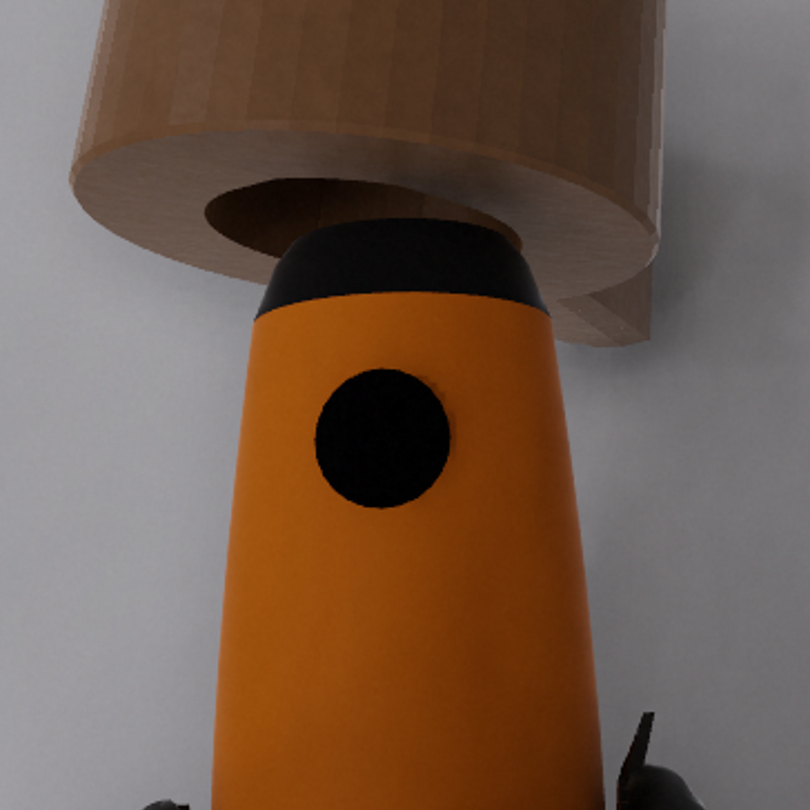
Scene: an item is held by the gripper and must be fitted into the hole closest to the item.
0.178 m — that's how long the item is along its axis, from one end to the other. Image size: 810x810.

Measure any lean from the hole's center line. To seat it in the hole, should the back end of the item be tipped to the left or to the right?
left

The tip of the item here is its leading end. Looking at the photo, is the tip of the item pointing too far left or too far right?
It's pointing too far left.

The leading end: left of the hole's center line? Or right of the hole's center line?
Right

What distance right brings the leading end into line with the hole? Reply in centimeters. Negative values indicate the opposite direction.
-0.32

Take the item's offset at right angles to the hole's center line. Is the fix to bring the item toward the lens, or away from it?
Away from the lens, 13.2 mm.

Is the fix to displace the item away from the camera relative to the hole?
Yes

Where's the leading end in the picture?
(401, 246)

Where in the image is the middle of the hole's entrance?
(363, 234)

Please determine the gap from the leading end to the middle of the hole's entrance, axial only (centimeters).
0.44 cm

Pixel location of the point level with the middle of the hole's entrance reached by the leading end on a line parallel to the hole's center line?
(407, 191)

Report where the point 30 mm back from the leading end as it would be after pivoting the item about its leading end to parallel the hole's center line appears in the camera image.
(356, 666)

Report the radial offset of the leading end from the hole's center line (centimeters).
1.35 cm
